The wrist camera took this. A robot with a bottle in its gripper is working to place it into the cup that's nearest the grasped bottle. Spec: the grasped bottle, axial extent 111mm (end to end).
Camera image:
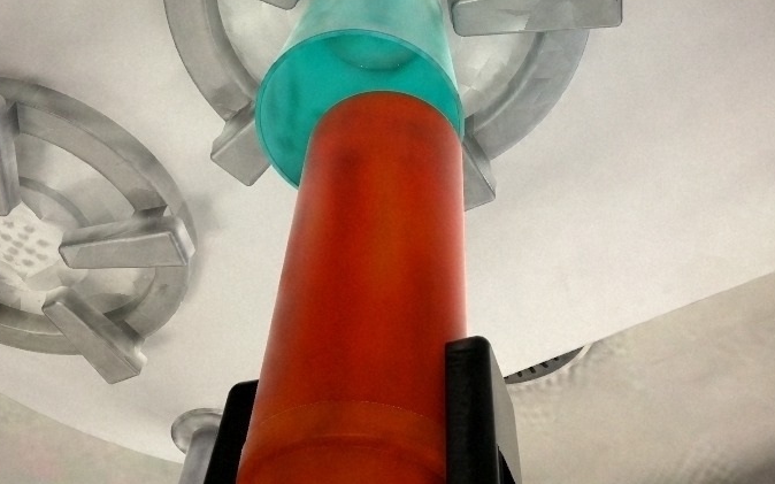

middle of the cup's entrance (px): (359,127)
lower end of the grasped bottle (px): (384,155)
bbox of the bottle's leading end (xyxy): [308, 87, 461, 214]
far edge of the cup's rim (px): (349,206)
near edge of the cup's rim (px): (369,35)
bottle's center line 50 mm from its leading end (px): (368,310)
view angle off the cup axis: 32°
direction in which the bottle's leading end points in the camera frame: [0.06, -0.62, 0.78]
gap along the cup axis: 3 mm
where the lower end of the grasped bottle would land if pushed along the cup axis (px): (385,147)

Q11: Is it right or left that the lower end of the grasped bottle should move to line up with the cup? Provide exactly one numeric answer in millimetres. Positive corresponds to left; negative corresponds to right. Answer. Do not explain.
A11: +7

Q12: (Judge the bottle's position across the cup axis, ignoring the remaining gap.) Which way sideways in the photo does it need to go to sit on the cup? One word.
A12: left

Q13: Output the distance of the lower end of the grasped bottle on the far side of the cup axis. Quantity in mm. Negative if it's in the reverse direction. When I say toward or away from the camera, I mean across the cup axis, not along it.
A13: +4

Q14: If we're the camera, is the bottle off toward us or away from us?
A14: away from us

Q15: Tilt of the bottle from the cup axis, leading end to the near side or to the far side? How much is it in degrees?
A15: near side, 1°
